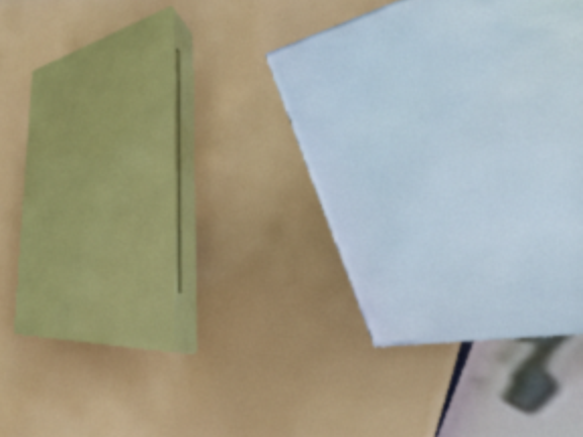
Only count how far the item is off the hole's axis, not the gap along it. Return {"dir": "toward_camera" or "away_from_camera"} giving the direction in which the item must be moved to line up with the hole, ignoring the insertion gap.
{"dir": "away_from_camera"}

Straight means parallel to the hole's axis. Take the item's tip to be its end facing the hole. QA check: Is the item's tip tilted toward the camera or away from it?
The tip is tilted 14° toward the camera.

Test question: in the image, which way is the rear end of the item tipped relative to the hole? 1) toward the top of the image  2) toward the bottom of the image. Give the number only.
1

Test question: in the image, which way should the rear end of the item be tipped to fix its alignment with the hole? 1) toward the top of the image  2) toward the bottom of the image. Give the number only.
2

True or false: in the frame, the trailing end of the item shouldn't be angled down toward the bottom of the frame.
False

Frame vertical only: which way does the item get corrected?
Toward the top

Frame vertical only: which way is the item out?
Toward the bottom

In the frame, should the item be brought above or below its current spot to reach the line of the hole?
Above
